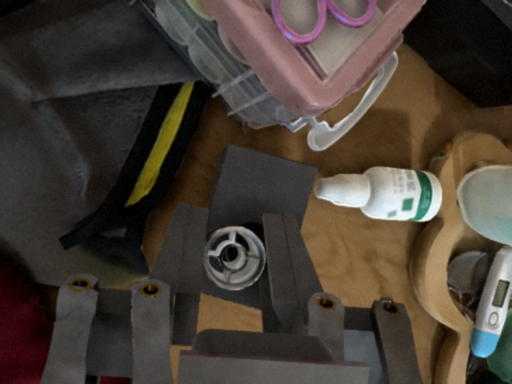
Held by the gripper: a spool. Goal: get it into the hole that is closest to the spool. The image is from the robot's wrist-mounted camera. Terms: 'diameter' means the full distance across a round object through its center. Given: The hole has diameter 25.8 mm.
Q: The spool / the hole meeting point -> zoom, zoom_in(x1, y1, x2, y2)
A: zoom_in(130, 140, 310, 320)
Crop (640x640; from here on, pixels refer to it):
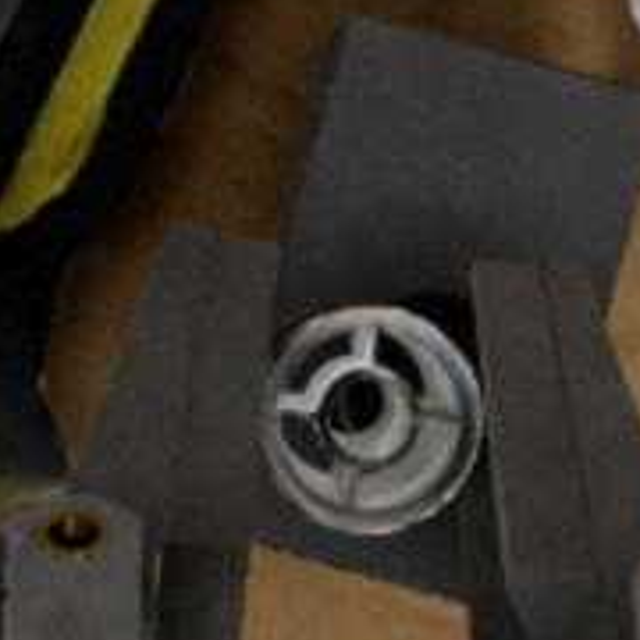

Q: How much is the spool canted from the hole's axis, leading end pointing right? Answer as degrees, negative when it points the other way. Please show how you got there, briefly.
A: Leading end at (349, 399)
30 mm back along its center line: (367, 417)
If it were straight, that would be at (319, 428)
The difference has a component of 47.9 px right
At about 9.11 px/mm, that's 47.9 / 9.11 = 5.3 mm
Its rear end leans asin(5.3 / 30) = 10° that way, so its leading end points left
Answer: -10

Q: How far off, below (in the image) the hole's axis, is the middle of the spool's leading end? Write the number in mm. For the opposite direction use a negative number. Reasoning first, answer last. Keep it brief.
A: Leading end at (349, 399), hole at (432, 390)
Gap along the axis ≈ 9.7 mm
Pushed straight in, it lands at (357, 392)
Its miss has a component of 2.1 px toward the bottom of the picture
Scale that way ≈ 7.61 px/mm
Offset = 2.1 / 7.61 = 0.3 mm
Answer: +0.3

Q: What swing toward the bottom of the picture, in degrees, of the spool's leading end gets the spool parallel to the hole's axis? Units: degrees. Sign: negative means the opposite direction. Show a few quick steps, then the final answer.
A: Leading end at (349, 399)
30 mm back along its center line: (367, 417)
If it were straight, that would be at (319, 428)
The difference has a component of 10.9 px toward the top of the picture
At about 9.18 px/mm, that's 10.9 / 9.18 = 1.2 mm
Its rear end leans asin(1.2 / 30) = 2° that way, so its leading end points toward the bottom of the picture
Answer: -2
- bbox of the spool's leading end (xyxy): [249, 300, 448, 500]
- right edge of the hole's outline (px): (531, 391)
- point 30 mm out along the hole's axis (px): (416, 416)
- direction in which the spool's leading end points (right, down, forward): [-0.12, 0.06, 0.99]
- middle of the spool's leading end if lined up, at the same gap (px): (427, 398)
